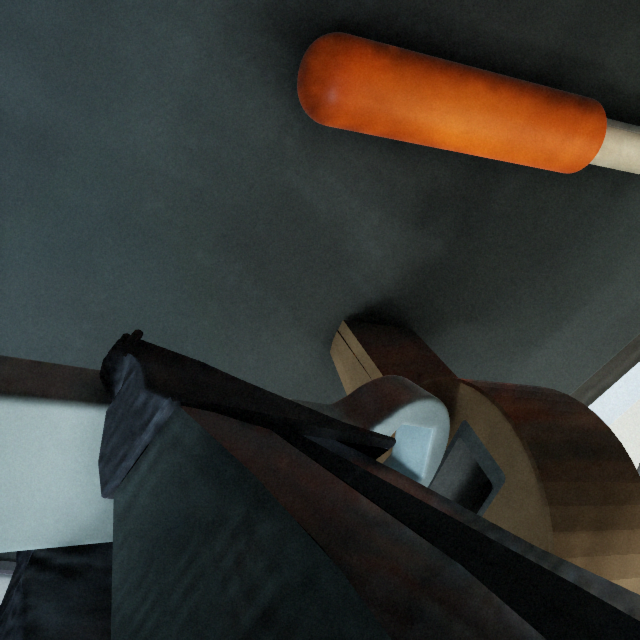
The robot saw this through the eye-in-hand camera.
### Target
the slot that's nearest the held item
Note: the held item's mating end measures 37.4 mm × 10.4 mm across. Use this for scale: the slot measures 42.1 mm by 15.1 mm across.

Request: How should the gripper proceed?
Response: Tilt the held item's rear end 26.7 degrees away from the camera, pivoting on its leading end. Roll it 12.6 degrees clockwise, as seen from its rear end. Shift the held item 14.1 mm down in the image. Then guide it straight in.
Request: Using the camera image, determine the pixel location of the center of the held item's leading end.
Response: (418, 463)
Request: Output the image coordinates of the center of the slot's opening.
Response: (436, 525)
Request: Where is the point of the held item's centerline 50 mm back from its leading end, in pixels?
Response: (279, 461)
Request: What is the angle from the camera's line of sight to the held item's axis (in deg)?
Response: 28.7 degrees
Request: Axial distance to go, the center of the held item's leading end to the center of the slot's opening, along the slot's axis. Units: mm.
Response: 3.1 mm
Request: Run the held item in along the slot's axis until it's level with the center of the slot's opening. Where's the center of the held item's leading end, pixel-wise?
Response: (429, 463)
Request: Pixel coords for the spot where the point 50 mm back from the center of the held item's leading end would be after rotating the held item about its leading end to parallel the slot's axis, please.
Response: (215, 457)
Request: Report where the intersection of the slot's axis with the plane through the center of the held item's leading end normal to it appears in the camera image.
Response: (425, 525)
